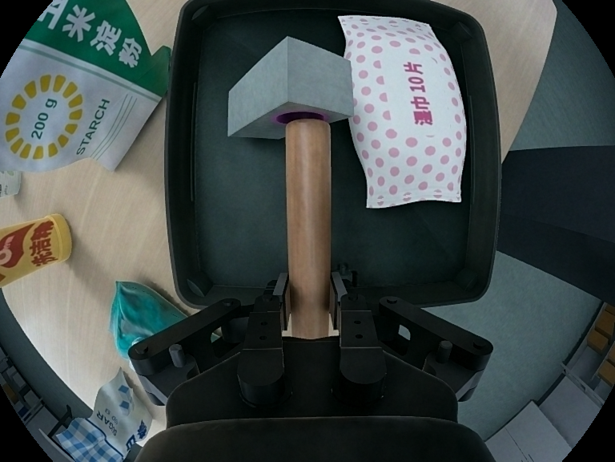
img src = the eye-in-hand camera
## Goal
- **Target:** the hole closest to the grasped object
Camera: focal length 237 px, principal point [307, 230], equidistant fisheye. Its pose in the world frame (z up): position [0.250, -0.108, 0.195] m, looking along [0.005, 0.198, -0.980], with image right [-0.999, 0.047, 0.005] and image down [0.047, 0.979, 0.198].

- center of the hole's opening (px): [300, 118]
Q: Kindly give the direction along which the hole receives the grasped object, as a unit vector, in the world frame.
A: [-0.03, -1.00, 0.00]
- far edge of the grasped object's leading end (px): [307, 129]
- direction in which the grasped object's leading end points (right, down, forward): [-0.01, -0.98, -0.18]
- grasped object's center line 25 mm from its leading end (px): [308, 166]
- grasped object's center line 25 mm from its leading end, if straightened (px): [308, 166]
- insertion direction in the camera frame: [-0.02, -0.98, -0.20]
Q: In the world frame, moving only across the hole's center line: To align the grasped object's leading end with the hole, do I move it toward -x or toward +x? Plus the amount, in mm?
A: 4.2 mm +x
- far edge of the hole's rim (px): [300, 124]
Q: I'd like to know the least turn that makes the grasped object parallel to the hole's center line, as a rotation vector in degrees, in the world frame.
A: [-1, 0, 1]
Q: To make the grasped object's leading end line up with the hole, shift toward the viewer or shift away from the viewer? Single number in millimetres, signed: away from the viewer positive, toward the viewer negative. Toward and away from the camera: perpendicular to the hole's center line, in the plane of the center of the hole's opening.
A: -2.9
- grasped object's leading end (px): [307, 123]
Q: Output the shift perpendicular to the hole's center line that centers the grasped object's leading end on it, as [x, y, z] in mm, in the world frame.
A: [4.2, -0.1, 2.9]
